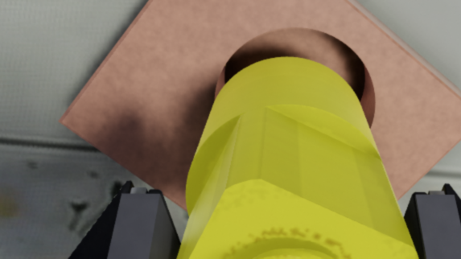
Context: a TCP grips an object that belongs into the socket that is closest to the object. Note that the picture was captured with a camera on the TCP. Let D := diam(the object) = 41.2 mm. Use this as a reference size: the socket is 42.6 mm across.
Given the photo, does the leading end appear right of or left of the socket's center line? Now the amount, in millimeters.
left, 2.0 mm

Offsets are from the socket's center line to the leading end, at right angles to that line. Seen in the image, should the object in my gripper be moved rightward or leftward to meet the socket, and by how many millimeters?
Rightward, 2.0 mm

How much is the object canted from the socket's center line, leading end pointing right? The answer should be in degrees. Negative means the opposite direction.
-1

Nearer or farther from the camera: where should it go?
nearer

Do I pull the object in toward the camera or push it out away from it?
Pull it in toward the camera, 6.1 mm.

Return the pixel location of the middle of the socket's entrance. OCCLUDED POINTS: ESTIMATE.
(294, 106)

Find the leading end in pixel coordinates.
(286, 131)

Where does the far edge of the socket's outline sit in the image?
(293, 177)

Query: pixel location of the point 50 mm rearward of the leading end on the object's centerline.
(287, 245)

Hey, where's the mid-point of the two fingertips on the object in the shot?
(287, 225)

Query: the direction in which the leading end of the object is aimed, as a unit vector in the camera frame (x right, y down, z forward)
[0.00, -0.32, 0.95]

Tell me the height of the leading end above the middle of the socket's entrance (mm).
2.8 mm

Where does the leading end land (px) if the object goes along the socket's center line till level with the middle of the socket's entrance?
(286, 127)
